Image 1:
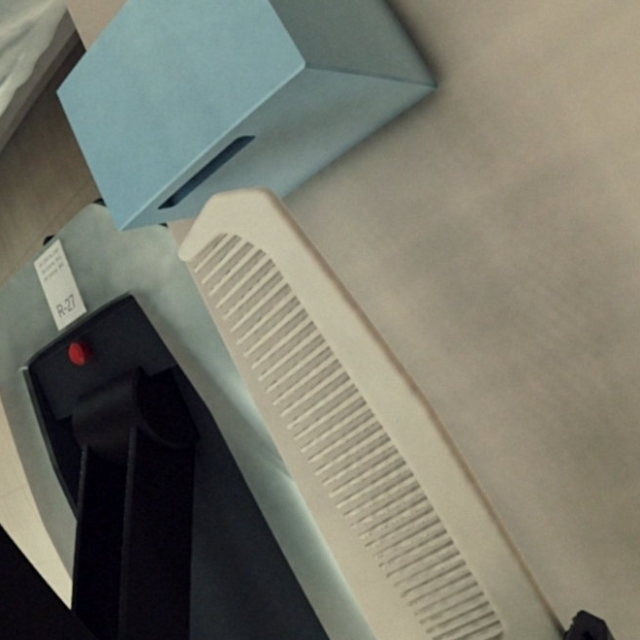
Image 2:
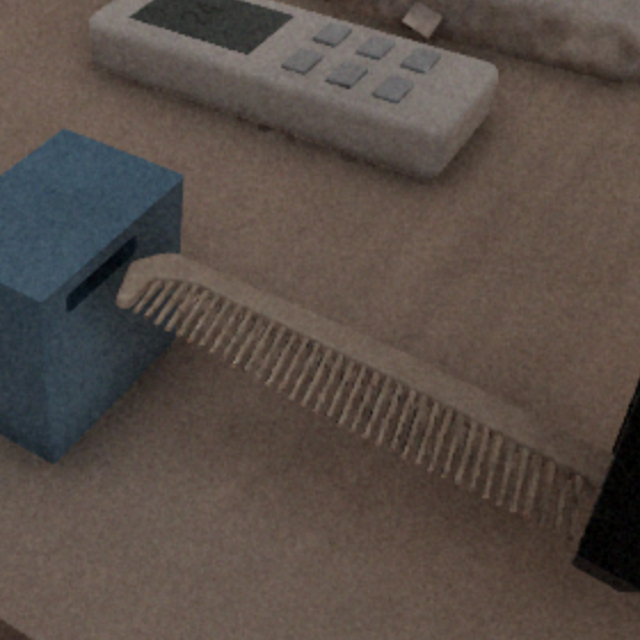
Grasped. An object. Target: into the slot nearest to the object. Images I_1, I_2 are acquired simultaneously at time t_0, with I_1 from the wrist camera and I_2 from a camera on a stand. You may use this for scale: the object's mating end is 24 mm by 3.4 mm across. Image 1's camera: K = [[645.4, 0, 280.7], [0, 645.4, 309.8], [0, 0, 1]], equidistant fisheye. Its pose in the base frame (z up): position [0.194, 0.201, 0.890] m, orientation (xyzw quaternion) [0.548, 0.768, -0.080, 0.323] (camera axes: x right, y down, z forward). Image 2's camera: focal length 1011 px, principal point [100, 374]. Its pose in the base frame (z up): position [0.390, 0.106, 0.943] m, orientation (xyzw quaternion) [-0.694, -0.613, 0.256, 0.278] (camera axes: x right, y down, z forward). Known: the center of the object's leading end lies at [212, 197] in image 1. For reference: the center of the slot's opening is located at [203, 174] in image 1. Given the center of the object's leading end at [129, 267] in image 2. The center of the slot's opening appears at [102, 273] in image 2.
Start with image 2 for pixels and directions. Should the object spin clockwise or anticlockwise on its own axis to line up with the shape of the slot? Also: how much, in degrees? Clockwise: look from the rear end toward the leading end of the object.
Anticlockwise, 9°

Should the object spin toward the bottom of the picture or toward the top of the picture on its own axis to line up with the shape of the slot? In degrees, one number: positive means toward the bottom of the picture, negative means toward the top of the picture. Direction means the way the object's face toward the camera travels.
9

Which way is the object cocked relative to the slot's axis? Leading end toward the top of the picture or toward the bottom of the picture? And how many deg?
Up, 3°

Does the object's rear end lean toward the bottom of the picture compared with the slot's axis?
Yes

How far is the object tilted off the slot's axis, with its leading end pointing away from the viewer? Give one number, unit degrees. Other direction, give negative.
-5

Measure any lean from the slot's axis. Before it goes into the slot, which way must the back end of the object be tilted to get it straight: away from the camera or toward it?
The back end must be tilted 5° toward the camera.

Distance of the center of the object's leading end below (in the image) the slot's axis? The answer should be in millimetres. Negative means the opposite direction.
-4

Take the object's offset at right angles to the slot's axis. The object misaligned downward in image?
No

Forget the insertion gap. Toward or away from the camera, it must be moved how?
Away from the camera

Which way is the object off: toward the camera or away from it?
Toward the camera, 1 mm.
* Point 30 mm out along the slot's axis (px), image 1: [276, 319]
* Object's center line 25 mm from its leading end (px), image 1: [286, 317]
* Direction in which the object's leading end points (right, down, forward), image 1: [-0.53, -0.85, 0.01]
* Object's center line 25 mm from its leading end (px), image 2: [230, 319]
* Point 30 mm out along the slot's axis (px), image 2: [221, 327]
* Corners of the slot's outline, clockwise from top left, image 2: [65, 296], [136, 233], [136, 252], [67, 315]
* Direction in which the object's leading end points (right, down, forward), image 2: [-0.82, -0.46, 0.33]
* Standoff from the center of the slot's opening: 6 mm
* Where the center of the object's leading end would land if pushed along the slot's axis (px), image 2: [107, 257]
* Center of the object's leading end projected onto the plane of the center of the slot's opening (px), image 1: [198, 169]

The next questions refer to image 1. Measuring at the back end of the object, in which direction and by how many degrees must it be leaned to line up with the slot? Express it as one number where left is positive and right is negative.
+5°

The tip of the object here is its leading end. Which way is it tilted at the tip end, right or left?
left
